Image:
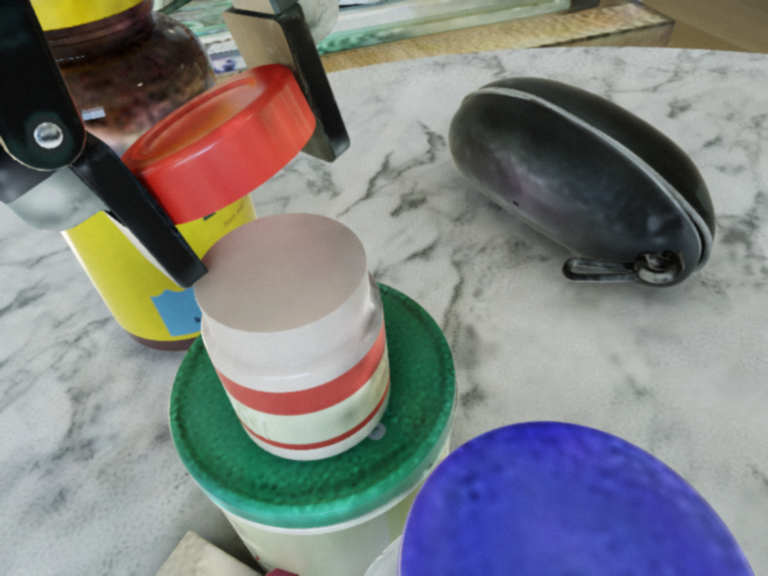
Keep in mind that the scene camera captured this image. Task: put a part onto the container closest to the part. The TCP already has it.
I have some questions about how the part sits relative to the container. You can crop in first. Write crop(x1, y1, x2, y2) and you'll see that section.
crop(70, 70, 450, 450)
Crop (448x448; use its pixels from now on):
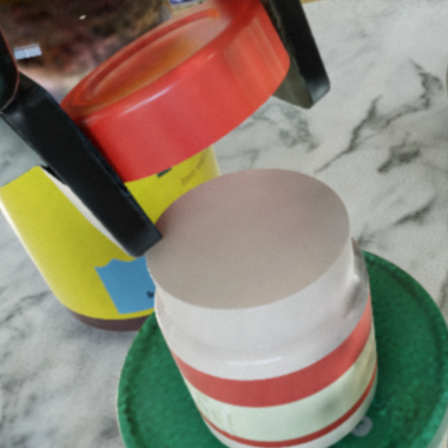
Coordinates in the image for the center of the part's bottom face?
(193, 112)
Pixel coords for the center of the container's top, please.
(247, 230)
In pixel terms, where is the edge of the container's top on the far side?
(229, 172)
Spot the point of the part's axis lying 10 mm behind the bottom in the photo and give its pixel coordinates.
(162, 67)
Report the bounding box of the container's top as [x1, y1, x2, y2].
[144, 168, 349, 310]
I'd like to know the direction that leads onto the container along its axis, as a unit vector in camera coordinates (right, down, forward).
[0.06, 0.70, 0.71]
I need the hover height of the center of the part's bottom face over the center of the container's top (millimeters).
15.7
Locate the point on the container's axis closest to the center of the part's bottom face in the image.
(230, 166)
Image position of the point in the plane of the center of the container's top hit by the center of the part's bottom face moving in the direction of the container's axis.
(212, 175)
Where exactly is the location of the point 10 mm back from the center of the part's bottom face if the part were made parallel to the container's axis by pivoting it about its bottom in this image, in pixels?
(179, 65)
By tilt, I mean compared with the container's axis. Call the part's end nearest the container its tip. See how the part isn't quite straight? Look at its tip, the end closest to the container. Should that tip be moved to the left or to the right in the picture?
Left
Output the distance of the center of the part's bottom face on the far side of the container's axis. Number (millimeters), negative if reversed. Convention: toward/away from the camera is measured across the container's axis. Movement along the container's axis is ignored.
20.4
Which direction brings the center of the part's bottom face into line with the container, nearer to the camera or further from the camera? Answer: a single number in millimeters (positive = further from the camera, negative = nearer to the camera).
-20.4
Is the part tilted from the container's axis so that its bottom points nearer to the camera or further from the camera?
Nearer
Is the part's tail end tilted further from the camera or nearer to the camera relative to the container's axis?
Further
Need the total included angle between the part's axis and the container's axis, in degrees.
23
